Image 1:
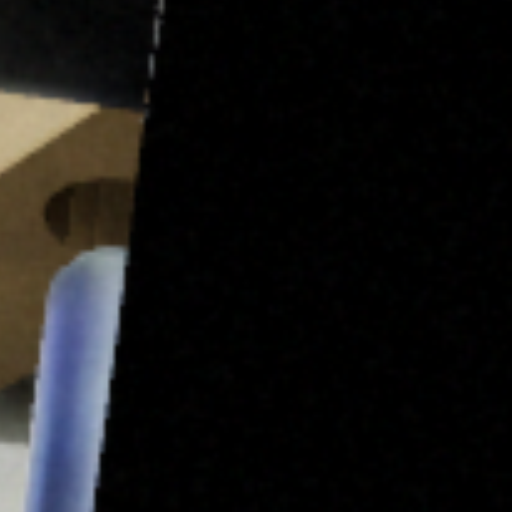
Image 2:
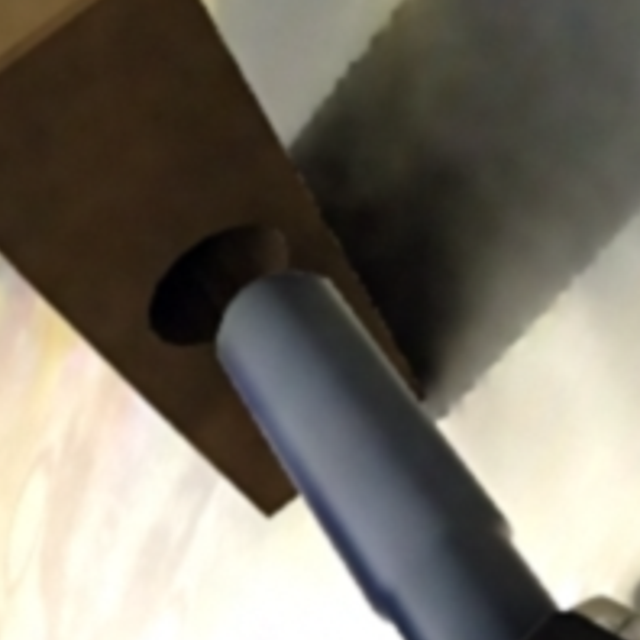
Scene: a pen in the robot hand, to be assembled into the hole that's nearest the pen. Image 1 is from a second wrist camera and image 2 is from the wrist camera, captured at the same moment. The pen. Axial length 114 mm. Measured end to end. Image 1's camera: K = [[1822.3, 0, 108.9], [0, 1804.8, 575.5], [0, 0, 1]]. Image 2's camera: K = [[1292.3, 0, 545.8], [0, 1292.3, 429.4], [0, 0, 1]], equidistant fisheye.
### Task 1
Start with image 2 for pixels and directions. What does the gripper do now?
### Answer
Tilt the pen's rear end 3° to the right and 6° further from the camera, pivoting on its leading end. Shift the pen 2.4 mm to the left and 3.5 mm nearer to the camera. Then push it straight in.
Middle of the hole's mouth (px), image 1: (127, 225)
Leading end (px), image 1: (120, 279)
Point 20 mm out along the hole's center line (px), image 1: (102, 424)
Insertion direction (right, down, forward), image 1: [0.11, -0.93, 0.34]
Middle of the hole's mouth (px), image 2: (219, 287)
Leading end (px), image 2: (268, 309)
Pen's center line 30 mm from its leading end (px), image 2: (417, 531)
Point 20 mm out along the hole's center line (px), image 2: (326, 431)
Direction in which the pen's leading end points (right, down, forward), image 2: [-0.54, -0.67, 0.50]
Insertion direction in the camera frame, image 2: [-0.60, -0.69, 0.40]
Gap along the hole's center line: 3.2 mm
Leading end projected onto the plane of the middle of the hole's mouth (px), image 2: (252, 289)
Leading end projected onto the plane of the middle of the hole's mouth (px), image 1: (124, 249)
